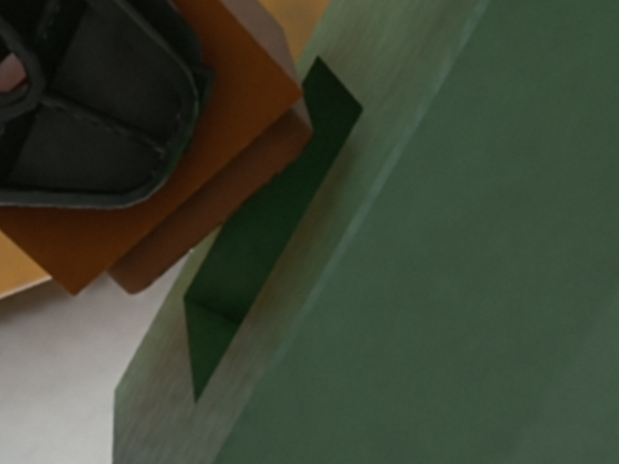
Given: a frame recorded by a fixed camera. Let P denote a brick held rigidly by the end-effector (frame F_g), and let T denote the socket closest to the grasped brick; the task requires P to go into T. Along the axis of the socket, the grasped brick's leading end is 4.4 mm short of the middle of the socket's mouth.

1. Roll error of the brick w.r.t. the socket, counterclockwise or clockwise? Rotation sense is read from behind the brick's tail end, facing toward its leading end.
Clockwise
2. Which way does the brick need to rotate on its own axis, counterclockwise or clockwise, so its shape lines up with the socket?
Counterclockwise
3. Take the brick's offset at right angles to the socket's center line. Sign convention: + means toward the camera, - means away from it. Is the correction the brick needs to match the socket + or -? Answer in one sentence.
The correction is +.
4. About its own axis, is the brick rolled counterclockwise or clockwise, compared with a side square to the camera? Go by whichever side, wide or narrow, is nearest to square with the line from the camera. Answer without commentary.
Clockwise
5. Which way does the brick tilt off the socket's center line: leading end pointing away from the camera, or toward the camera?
Away
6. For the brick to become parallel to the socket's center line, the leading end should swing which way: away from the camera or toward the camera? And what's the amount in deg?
Toward, 5°
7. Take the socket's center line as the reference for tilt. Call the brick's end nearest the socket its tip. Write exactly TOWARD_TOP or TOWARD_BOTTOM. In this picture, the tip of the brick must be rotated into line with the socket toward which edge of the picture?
TOWARD_TOP
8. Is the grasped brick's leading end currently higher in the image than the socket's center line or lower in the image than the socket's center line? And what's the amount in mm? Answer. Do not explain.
Higher, 0.9 mm
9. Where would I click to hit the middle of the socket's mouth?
(261,215)
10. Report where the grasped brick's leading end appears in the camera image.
(219,184)
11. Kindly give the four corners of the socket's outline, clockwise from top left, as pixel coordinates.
(317,54), (364,108), (195,405), (182,296)
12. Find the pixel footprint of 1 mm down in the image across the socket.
9.2
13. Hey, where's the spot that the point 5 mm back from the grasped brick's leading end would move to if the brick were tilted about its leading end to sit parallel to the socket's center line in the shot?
(179,164)
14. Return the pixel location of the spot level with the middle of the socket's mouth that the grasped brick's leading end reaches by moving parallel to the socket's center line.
(253,202)
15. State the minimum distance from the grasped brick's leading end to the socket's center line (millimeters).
7.1 mm
